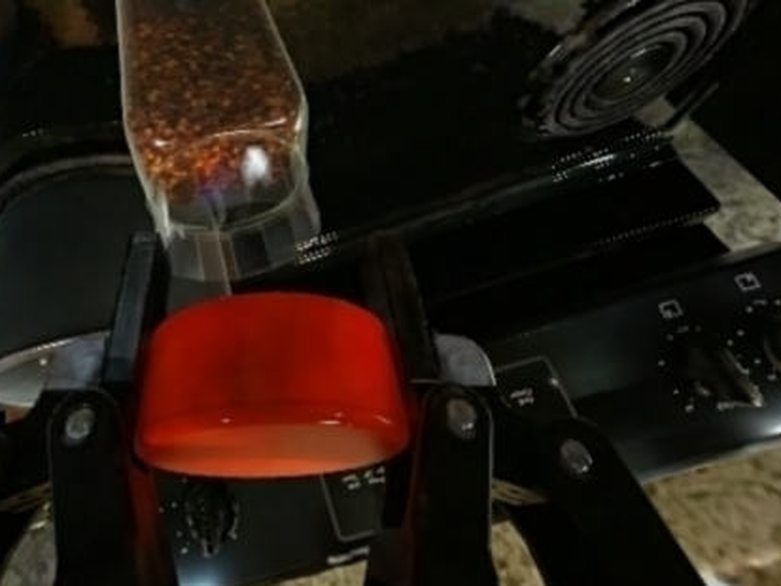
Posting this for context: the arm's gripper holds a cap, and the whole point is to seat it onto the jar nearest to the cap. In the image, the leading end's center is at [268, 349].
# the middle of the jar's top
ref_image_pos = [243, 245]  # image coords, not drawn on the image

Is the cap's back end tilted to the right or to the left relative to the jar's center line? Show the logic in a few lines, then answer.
Leading end at [268, 349]
20 mm back along its center line: [271, 444]
If it were straight, that would be at [290, 443]
The difference has a component of 18.5 px to the left
At about 4.72 px/mm, that's 18.5 / 4.72 = 3.9 mm
Its back end leans asin(3.9 / 20) = 11° that way, so its leading end points to the right
=> left
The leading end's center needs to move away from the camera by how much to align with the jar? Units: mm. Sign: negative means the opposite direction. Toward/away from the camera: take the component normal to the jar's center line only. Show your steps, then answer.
Leading end at [268, 349], jar at [243, 245]
Gap along the axis ≈ 33.1 mm
Pushed straight on, it lands at [241, 232]
Its miss has a component of 12.9 px nearer to the camera
Scale that way ≈ 1.56 px/mm
Offset = 12.9 / 1.56 = 8.3 mm
=> 8.3
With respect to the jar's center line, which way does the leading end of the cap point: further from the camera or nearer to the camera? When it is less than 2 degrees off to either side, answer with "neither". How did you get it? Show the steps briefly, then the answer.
If it were straight, the cap would be seen about 78° from end-on
It's seen about 68° from end-on
Its back end leans 78 - 68 = 10° nearer to the camera, so its leading end points further from the camera
=> further
